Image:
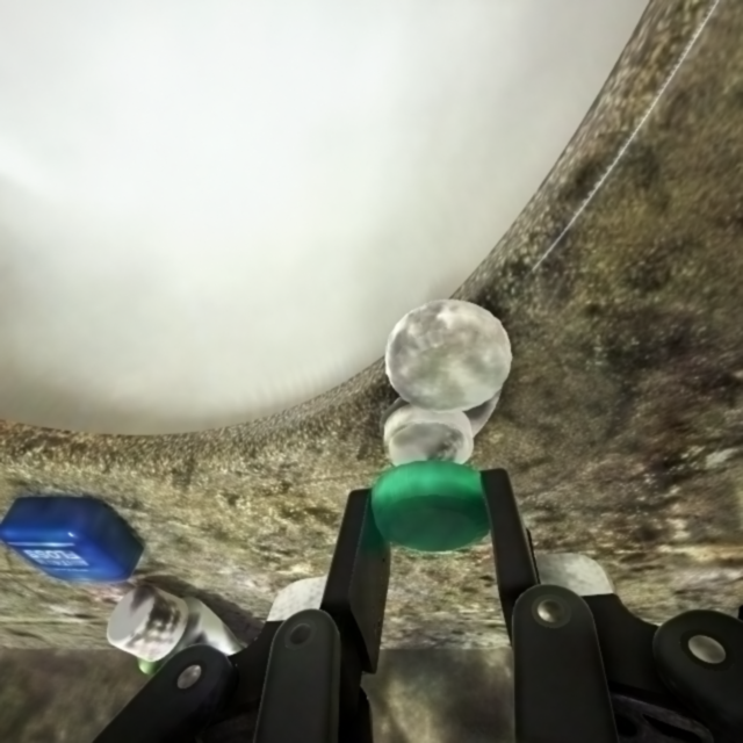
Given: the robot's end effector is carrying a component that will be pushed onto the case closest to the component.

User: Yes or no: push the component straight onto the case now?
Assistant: No. Move the component 0.4 cm away from the camera. Then guide it straight on.

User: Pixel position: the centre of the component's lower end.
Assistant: (431, 495)

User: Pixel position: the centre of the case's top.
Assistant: (428, 449)

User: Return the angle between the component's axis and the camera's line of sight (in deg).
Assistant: 58

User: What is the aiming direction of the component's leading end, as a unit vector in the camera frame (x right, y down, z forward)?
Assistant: [0.06, -0.67, 0.74]

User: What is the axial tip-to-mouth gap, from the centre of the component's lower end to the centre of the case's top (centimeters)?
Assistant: 1.8

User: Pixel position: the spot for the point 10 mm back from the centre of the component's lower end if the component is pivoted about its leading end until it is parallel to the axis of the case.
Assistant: (433, 530)

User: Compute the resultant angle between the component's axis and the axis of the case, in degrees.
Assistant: 1
